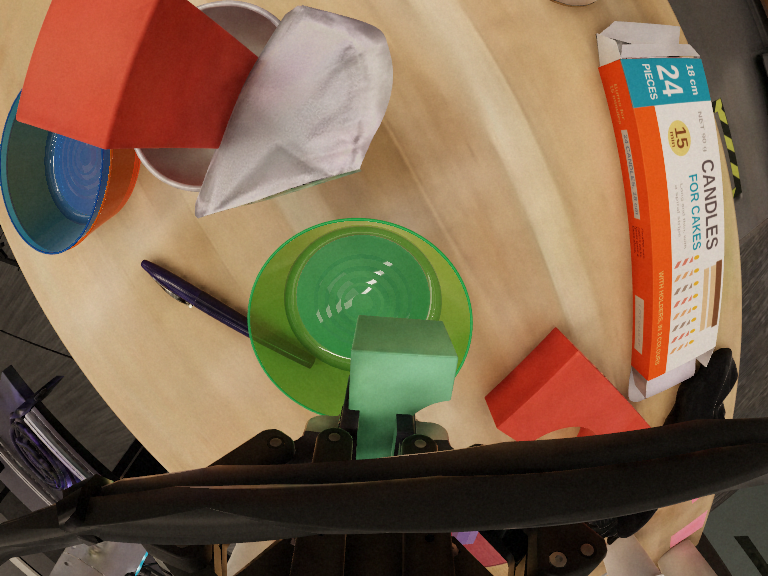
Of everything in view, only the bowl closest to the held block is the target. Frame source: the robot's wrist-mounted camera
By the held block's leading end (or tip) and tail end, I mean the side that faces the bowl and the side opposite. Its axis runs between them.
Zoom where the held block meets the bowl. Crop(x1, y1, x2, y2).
crop(170, 130, 610, 570)
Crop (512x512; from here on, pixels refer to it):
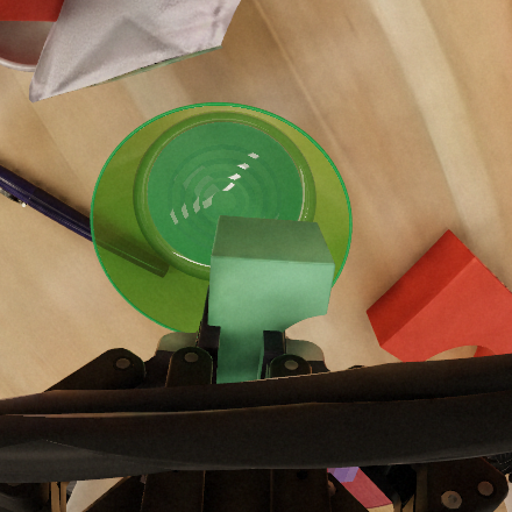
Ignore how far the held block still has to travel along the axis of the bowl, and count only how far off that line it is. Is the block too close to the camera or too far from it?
Too far
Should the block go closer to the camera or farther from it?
Closer
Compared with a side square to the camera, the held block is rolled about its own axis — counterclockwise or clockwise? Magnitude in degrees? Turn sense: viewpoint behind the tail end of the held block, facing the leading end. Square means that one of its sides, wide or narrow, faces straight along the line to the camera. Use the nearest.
7 degrees clockwise
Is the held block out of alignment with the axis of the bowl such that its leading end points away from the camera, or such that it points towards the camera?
away
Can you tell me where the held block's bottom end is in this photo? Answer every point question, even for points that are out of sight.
(260, 302)
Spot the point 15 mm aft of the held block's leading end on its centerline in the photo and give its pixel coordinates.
(261, 323)
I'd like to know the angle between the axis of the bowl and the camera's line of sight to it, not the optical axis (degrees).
27
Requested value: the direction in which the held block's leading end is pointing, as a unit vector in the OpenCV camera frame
[0.00, -0.27, 0.96]
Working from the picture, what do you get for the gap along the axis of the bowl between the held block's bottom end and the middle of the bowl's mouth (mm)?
25.0
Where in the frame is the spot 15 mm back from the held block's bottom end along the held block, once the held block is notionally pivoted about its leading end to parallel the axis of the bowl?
(261, 325)
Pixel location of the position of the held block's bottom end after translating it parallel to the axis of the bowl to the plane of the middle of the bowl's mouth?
(258, 271)
